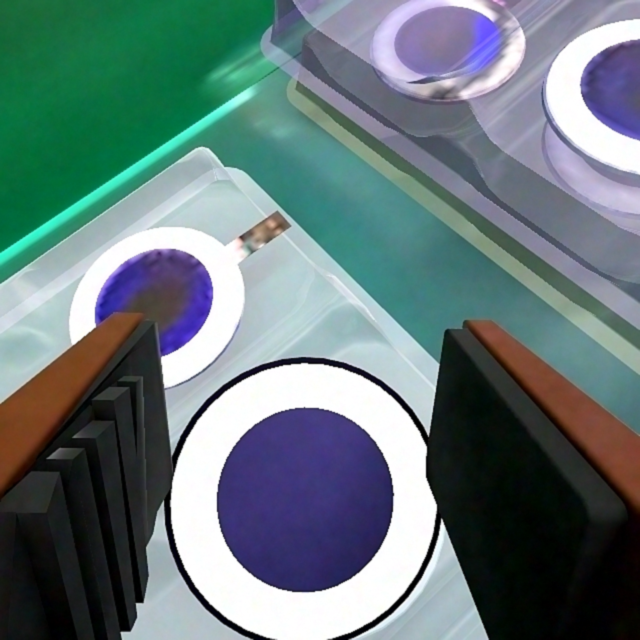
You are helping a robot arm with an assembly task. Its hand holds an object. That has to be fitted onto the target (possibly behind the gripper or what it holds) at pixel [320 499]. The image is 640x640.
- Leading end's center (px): (305, 493)
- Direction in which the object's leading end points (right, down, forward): [-0.07, 0.15, 0.99]

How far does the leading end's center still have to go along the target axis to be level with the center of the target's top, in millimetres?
Hard to tell when looking along the axis: about 13 to 24 mm. A look from the side would settle it.
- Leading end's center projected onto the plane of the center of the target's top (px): (318, 498)

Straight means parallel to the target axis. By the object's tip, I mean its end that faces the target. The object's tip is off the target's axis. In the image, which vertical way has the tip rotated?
Up

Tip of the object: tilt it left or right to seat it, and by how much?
Right by 10°

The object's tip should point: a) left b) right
b
